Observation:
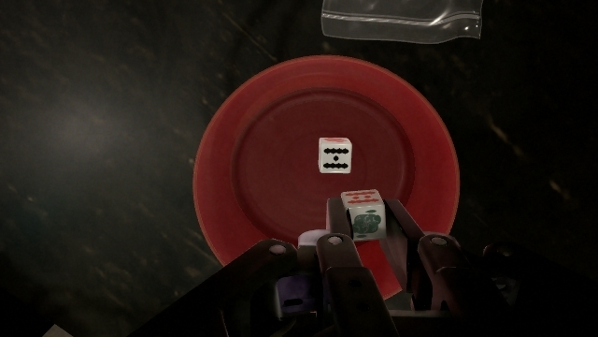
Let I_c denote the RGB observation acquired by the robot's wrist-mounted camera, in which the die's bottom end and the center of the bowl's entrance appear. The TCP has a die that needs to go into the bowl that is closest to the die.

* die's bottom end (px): (360, 206)
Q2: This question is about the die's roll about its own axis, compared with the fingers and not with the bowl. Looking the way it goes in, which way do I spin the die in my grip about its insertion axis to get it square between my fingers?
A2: Clockwise
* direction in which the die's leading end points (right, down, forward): [-0.01, -0.32, 0.95]
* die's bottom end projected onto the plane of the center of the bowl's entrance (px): (358, 203)
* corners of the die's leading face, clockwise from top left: (340, 191), (377, 187), (379, 221), (343, 225)
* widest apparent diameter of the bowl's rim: 260 px
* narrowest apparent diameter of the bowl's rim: 250 px
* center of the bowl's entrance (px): (325, 194)
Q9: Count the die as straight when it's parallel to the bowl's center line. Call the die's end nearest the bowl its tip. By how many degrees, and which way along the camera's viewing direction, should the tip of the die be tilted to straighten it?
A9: 5° away from the camera
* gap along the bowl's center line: 4.5 mm
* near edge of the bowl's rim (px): (285, 65)
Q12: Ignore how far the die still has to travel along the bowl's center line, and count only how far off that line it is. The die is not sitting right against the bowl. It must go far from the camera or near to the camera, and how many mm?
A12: Near to the camera, by 8.4 mm.
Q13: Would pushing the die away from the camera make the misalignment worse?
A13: Yes
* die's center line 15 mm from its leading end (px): (365, 222)
